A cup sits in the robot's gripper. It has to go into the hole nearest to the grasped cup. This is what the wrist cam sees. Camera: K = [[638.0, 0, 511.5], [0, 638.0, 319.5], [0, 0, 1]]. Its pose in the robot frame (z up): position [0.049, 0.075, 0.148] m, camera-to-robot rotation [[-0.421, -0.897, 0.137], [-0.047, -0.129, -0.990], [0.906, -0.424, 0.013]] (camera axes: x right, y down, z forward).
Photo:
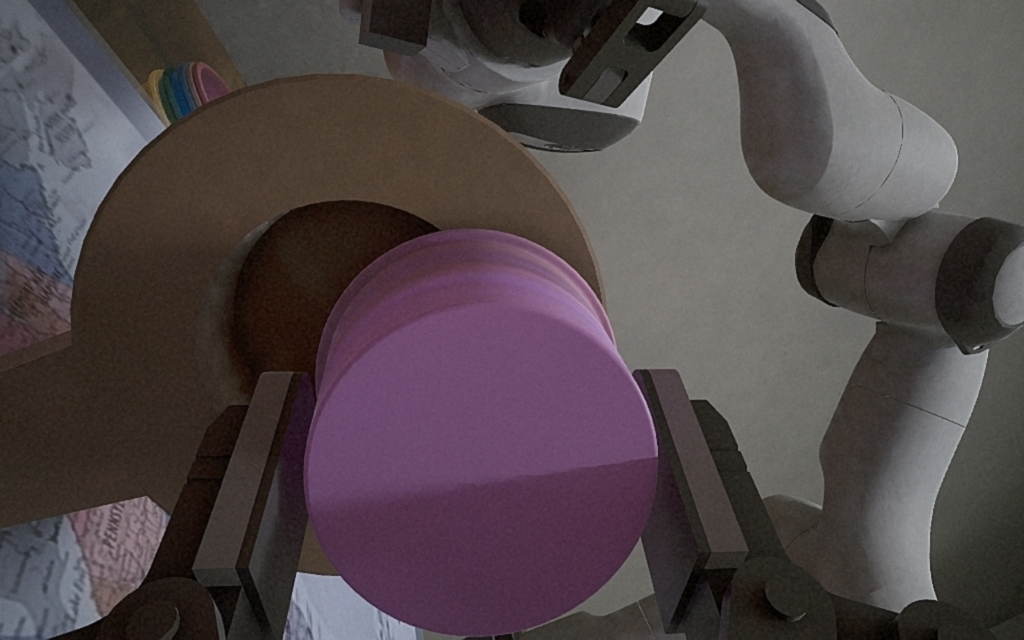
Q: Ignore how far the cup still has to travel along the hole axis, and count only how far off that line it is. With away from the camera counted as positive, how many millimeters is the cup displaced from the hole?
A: 3 mm
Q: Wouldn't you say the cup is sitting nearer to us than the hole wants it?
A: No
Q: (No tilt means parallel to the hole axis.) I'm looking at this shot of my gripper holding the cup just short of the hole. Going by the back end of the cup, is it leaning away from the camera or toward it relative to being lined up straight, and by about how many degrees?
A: Toward the camera, 5°
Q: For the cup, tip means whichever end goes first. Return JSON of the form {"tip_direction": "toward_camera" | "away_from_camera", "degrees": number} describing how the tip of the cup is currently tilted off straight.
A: {"tip_direction": "away_from_camera", "degrees": 5}
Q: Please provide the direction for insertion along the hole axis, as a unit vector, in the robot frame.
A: [0.42, -0.91, 0.00]
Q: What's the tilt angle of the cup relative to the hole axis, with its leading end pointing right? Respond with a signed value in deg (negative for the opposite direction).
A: +2
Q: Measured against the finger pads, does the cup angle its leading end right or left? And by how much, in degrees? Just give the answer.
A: 1° left
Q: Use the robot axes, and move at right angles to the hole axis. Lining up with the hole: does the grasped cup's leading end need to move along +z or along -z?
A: -z
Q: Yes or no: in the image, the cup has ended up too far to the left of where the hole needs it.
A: No
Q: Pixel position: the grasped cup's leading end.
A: [470, 379]
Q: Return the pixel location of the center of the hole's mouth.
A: [354, 351]
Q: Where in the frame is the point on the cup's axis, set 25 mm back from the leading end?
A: [476, 414]
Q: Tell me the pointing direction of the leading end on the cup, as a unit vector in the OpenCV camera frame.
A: [-0.11, -0.18, 0.98]
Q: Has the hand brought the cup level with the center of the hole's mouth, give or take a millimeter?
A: no
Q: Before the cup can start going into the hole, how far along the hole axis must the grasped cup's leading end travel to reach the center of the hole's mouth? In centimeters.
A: 0.7 cm
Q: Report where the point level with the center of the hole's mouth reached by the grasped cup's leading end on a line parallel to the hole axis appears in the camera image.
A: [468, 369]
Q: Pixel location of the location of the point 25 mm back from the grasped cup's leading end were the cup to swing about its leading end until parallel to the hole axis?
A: [479, 424]
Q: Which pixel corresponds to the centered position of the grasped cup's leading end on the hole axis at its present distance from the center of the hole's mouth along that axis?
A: [351, 360]
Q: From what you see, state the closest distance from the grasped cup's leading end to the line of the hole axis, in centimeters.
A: 2.7
